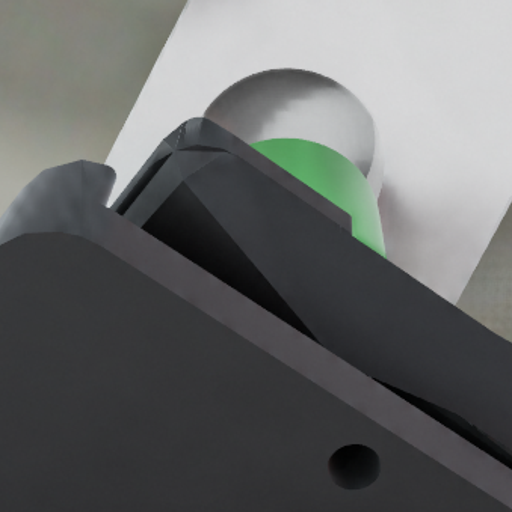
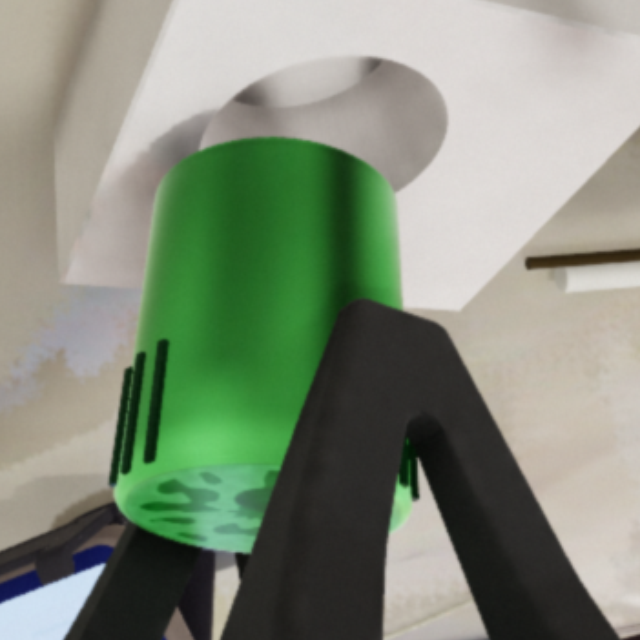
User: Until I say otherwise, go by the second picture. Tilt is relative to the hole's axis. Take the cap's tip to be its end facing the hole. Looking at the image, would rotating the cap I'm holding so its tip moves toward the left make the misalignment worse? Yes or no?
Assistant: No
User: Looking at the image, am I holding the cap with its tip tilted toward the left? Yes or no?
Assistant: No
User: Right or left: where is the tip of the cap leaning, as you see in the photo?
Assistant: right
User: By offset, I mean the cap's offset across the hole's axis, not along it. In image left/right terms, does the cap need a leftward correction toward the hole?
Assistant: No
